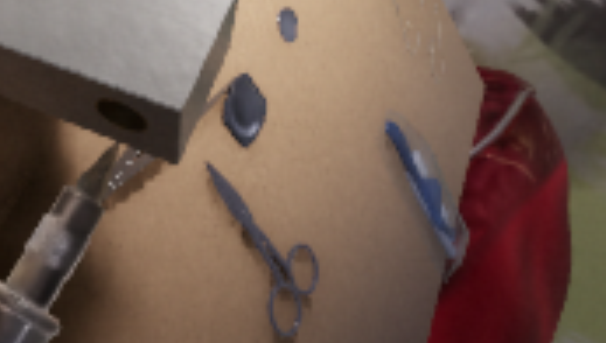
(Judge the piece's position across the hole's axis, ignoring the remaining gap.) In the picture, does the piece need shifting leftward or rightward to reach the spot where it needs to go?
It needs shifting leftward.
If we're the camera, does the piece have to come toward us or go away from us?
toward us
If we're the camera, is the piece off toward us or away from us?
away from us
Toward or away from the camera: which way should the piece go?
Toward the camera
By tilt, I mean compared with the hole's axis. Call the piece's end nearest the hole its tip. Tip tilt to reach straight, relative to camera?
6.8° away from the camera.
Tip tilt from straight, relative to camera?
6.8° toward the camera.
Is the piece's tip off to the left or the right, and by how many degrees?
The right, 4.4°
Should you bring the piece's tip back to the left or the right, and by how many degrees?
The left, 4.4°
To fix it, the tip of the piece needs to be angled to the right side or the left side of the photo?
It needs to be angled to the left side.
